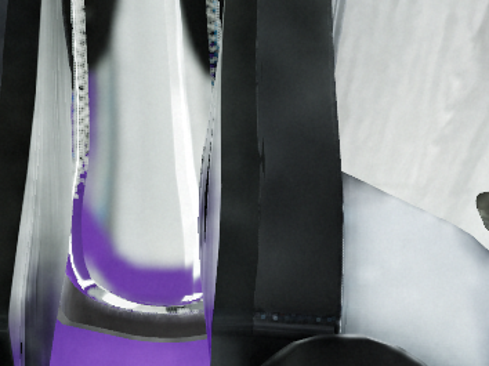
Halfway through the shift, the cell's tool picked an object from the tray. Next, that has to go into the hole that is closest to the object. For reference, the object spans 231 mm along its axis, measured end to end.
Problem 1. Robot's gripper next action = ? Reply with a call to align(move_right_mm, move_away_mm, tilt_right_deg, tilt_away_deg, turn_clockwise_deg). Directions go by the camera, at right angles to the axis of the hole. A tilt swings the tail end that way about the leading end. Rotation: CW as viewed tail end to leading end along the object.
align(-0.1, 0.1, -1, -1, 0)
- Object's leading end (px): (163, 281)
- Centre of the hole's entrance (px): (162, 286)
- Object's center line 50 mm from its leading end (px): (152, 65)
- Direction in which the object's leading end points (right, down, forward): [0.01, 0.52, 0.86]
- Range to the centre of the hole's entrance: 17.7 cm
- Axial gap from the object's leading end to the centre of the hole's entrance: 1.9 mm
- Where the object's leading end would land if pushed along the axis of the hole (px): (163, 287)
